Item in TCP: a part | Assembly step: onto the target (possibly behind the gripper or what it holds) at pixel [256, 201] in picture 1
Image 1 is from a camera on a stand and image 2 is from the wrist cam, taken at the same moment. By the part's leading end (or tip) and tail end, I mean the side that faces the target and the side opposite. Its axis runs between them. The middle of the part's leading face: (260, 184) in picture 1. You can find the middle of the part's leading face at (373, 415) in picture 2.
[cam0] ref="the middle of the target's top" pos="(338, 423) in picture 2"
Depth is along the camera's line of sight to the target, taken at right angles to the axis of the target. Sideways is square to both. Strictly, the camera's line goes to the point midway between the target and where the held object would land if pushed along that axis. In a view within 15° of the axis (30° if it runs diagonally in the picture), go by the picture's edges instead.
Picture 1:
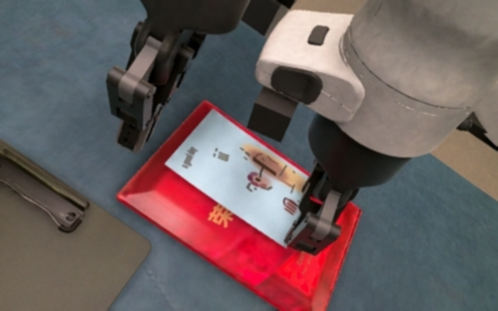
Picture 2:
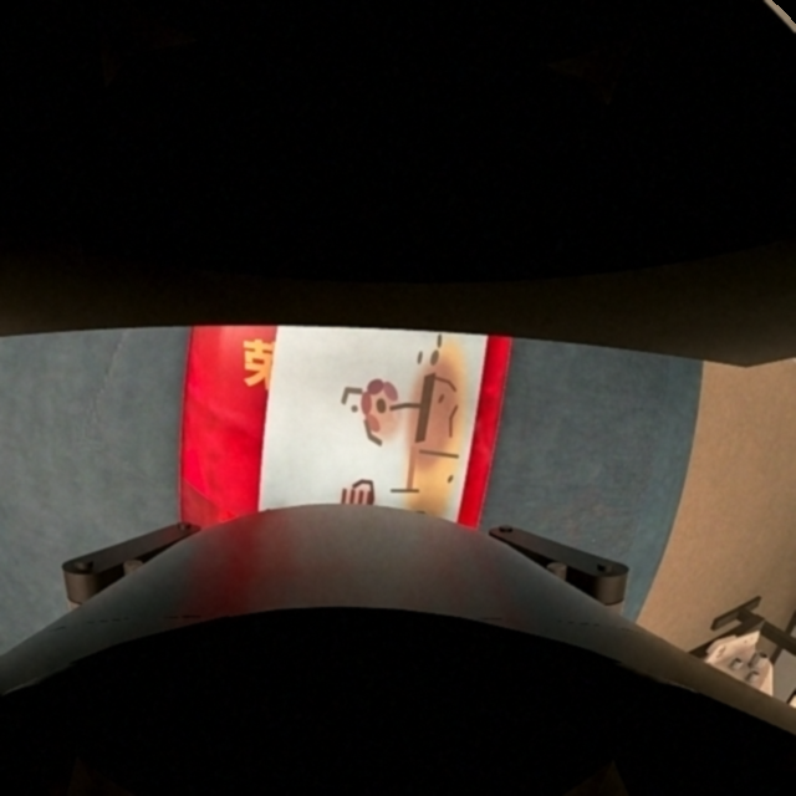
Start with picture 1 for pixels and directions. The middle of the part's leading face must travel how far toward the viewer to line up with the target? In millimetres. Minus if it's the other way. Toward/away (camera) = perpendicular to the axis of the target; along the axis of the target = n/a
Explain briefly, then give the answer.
Leading end at (260, 184), target at (256, 201)
Gap along the axis ≈ 8.7 mm
Pushed straight on, it lands at (256, 188)
Its miss has a component of 10.2 px away from the viewer
Scale that way ≈ 0.79 px/mm
Offset = 10.2 / 0.79 = 12.9 mm
So: 12.9
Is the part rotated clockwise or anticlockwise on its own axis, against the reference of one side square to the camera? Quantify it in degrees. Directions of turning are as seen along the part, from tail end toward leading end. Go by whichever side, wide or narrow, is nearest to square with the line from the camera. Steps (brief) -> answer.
Across its leading end, its midline runs from (217, 155) to (302, 213)
Square to the camera, that would run from (221, 151) to (299, 218)
So it's rolled about 8° anticlockwise
So: Anticlockwise, 8 deg
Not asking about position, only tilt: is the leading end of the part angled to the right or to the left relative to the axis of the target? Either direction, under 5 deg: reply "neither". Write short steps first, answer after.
Leading end at (260, 184)
10 mm back along its center line: (263, 180)
If it were straight, that would be at (263, 180)
The difference has a component of 0.1 px to the left
At about 0.98 px/mm, that's 0.1 / 0.98 = 0.1 mm
Its tail end leans asin(0.1 / 10) = 1° that way, so its leading end points to the right
So: neither
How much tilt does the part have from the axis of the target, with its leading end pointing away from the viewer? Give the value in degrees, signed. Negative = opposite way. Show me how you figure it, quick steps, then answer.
Leading end at (260, 184)
10 mm back along its center line: (263, 180)
If it were straight, that would be at (263, 180)
The difference has a component of 0.1 px toward the viewer
At about 0.78 px/mm, that's 0.1 / 0.78 = 0.1 mm
Its tail end leans asin(0.1 / 10) = 1° that way, so its leading end points away from the viewer
So: 1
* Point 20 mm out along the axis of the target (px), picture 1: (264, 193)
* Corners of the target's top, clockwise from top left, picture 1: (211, 113), (349, 210), (311, 308), (143, 190)
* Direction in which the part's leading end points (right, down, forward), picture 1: [-0.35, 0.50, 0.79]
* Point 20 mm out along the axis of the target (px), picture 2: (338, 430)
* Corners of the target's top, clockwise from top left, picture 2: (244, 207), (495, 249), (434, 606), (204, 581)
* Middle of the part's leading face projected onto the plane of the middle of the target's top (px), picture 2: (371, 413)
